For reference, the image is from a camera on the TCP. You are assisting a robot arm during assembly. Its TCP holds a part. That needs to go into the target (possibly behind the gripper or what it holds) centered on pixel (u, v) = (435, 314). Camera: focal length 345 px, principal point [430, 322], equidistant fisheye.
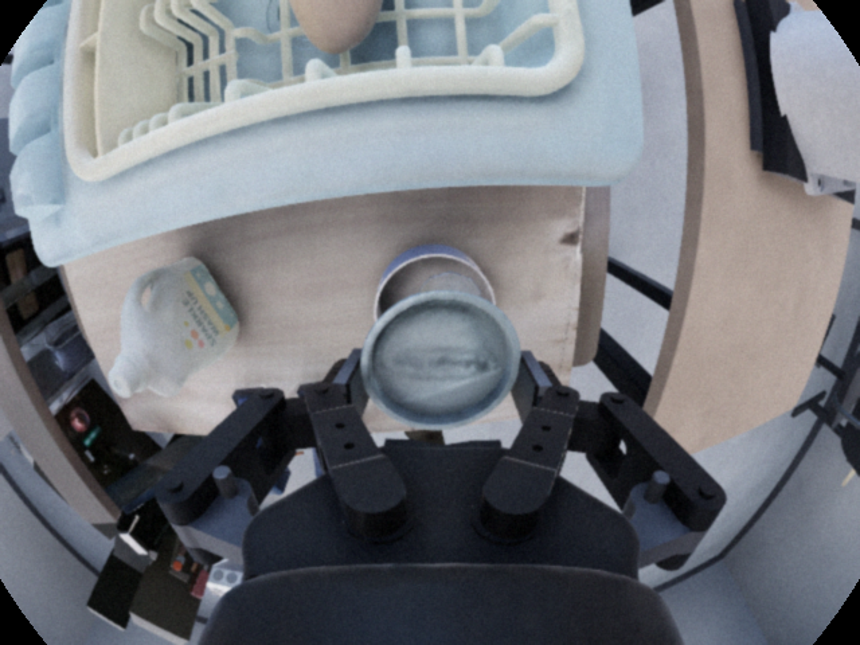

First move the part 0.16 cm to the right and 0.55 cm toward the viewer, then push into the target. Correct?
Yes. It's already straight, so go ahead.
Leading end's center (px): [440, 358]
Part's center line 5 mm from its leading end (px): [441, 364]
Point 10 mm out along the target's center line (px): [437, 322]
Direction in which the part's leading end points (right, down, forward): [-0.08, -0.40, 0.91]
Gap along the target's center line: 3.43 cm
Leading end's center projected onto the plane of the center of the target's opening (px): [434, 324]
